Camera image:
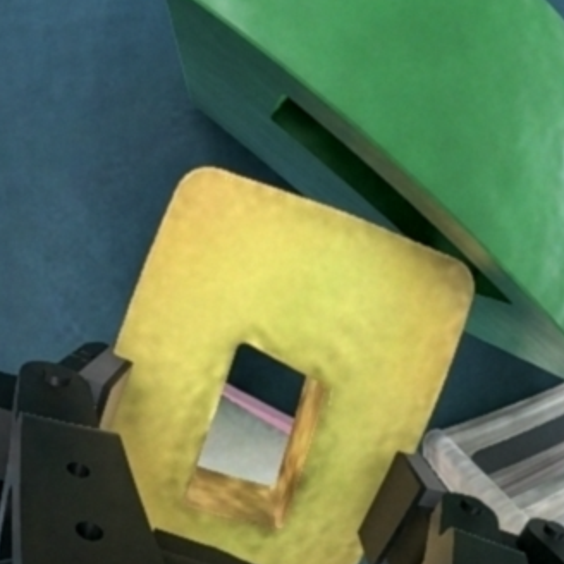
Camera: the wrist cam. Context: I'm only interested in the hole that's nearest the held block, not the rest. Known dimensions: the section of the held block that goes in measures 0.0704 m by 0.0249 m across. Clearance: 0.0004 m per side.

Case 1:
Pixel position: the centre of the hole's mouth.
(392, 207)
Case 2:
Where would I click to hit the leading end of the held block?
(330, 216)
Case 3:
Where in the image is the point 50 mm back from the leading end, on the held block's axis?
(258, 417)
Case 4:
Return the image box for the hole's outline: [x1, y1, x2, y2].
[269, 92, 515, 305]
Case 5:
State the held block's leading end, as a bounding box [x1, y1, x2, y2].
[201, 160, 468, 259]
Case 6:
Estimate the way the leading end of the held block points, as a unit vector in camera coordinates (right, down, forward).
[0.33, -0.94, 0.09]
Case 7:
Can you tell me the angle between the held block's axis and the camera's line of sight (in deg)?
80 degrees
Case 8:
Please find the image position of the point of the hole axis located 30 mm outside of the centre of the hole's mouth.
(311, 308)
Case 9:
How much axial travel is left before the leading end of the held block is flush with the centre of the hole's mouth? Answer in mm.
10.8 mm
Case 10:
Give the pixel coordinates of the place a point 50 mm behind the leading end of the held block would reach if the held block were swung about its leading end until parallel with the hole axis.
(194, 378)
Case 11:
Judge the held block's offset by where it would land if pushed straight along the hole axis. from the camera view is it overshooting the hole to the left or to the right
to the left
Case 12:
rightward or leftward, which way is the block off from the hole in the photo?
leftward
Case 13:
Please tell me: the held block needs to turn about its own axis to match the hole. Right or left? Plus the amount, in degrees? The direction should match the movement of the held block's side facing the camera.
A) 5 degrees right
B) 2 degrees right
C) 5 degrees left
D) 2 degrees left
A
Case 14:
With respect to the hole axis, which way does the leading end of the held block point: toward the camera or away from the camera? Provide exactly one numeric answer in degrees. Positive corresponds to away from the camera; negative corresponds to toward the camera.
+1
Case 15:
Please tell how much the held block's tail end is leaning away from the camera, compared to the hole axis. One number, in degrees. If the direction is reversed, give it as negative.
-1
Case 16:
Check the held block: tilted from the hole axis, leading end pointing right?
No
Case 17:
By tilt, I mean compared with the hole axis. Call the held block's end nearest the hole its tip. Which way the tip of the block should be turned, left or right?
It should be turned to the right.
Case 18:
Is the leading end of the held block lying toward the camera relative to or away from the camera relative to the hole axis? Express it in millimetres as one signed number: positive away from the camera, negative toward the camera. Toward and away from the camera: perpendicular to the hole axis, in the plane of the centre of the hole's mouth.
+0.3
